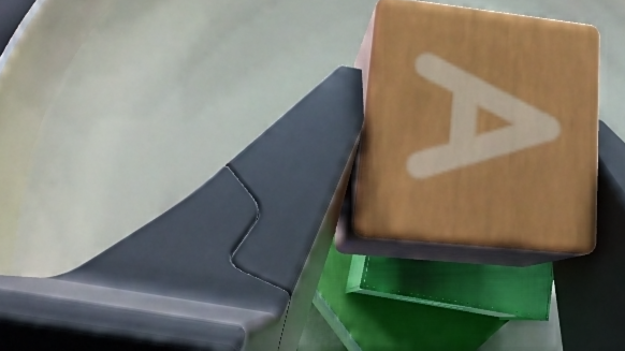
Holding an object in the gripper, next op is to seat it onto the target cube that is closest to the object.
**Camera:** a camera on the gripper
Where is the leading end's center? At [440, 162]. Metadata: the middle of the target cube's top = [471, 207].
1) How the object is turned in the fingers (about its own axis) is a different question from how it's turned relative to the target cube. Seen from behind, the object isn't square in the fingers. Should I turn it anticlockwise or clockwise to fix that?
clockwise
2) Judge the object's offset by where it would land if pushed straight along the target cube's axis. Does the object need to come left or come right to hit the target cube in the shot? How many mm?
Right, 7 mm
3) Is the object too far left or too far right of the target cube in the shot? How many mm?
Left, 7 mm
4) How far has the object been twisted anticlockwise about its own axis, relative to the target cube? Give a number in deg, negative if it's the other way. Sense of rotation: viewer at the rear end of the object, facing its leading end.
6
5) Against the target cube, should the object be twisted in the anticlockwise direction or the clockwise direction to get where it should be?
clockwise
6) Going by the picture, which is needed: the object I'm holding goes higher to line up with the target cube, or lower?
lower
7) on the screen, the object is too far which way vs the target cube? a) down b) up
b
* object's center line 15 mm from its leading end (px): [462, 143]
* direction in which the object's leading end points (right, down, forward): [-0.25, 0.29, 0.92]
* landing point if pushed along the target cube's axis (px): [428, 173]
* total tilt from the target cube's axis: 0 degrees
